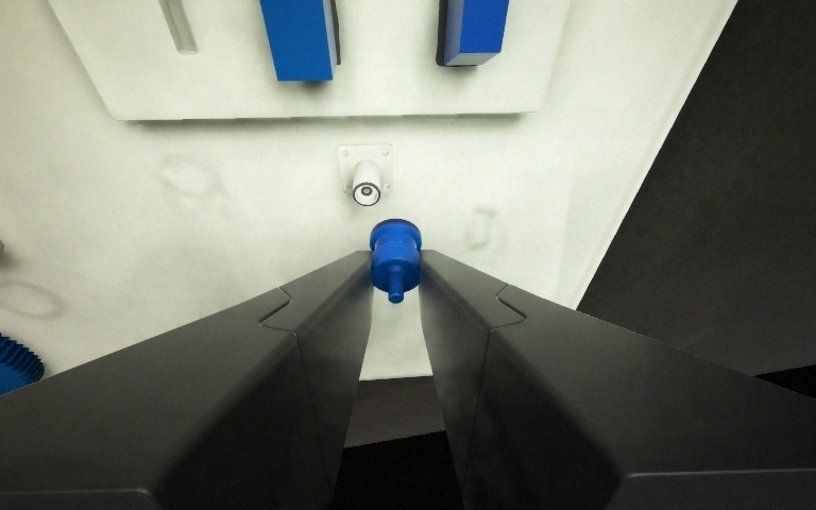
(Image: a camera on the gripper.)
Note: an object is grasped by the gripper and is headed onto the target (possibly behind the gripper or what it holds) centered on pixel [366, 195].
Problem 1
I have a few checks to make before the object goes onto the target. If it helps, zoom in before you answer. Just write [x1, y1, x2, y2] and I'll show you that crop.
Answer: [300, 130, 500, 330]
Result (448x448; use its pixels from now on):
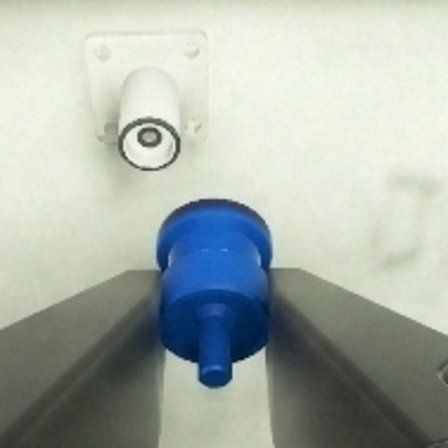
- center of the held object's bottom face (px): x=214, y=241
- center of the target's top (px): x=149, y=146
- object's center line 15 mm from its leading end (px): x=214, y=329
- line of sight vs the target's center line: 33°
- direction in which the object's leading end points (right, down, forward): [-0.03, -0.68, 0.73]
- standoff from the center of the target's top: 15.0 mm
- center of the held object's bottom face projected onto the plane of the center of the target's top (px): x=208, y=172

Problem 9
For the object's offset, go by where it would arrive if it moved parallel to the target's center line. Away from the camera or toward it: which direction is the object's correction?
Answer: Toward the camera.

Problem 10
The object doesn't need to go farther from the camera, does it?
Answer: No, it doesn't.

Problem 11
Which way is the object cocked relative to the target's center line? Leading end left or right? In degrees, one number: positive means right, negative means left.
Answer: +3

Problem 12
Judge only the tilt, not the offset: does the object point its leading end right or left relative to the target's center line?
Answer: right

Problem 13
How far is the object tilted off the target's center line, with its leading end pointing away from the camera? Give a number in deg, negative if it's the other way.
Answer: -1

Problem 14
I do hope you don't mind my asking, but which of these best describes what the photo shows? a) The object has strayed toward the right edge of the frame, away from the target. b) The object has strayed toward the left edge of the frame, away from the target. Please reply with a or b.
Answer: a
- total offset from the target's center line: 9.0 mm
